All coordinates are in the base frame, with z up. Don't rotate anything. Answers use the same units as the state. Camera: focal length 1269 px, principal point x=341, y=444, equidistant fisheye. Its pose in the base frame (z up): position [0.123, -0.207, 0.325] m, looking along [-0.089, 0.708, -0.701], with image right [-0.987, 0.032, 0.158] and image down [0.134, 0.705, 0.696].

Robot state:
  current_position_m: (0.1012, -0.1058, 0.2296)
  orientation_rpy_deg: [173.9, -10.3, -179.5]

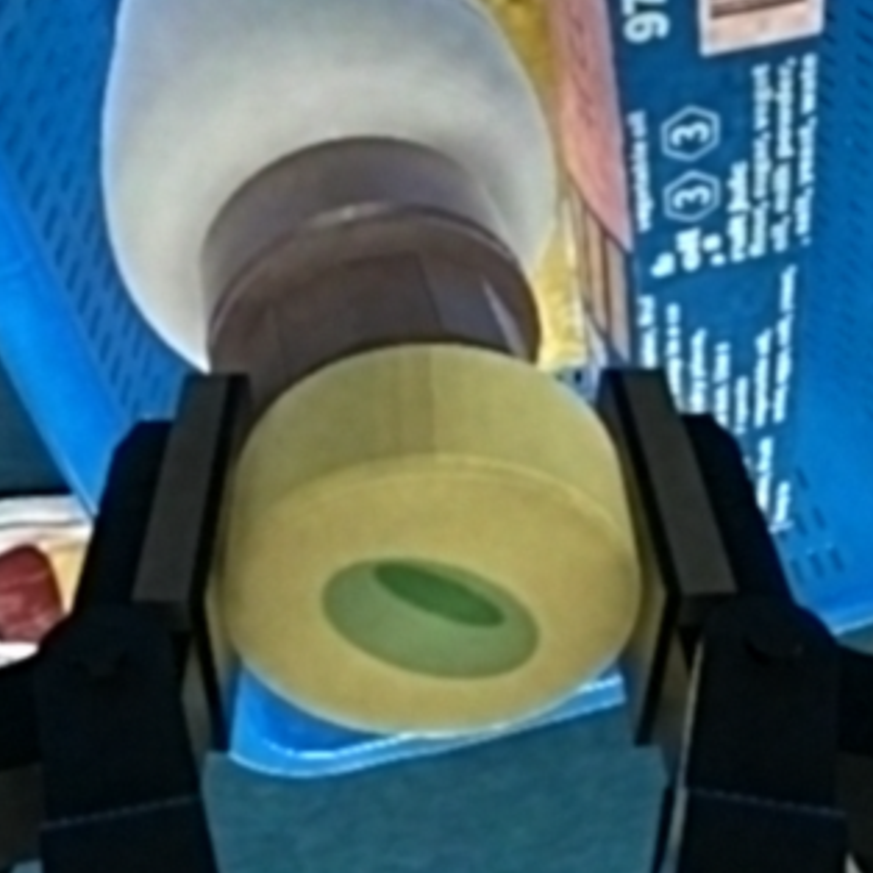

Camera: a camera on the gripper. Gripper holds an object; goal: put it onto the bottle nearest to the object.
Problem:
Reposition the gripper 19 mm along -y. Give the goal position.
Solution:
(0.1012, -0.1248, 0.2296)
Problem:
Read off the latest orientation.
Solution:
[173.9, -10.3, -179.5]
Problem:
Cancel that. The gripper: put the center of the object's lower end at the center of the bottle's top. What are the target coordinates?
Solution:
(0.1014, -0.1001, 0.2170)
